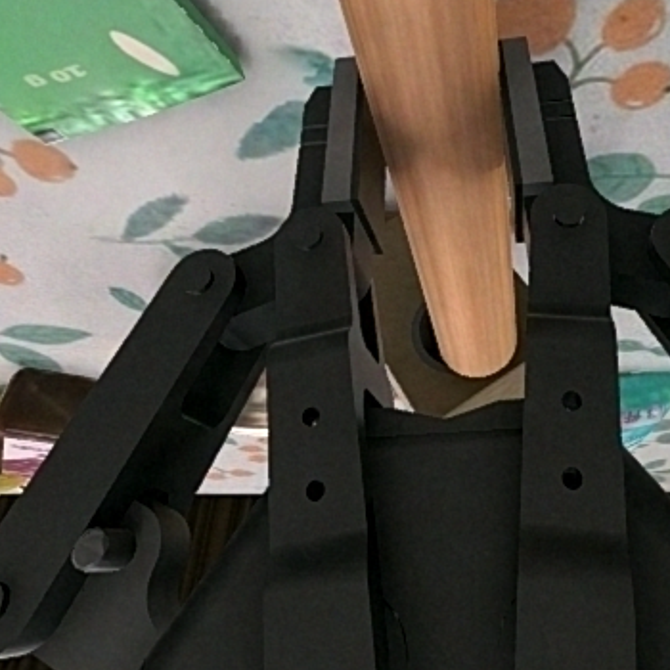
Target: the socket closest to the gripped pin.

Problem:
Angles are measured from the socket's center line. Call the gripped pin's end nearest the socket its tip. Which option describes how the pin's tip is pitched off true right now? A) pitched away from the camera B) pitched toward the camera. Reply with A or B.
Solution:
B

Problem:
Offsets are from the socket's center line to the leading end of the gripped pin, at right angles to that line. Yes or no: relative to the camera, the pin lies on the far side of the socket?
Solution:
No

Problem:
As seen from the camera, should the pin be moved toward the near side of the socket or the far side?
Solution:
far

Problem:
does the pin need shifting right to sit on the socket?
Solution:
no

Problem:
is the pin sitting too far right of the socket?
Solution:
yes
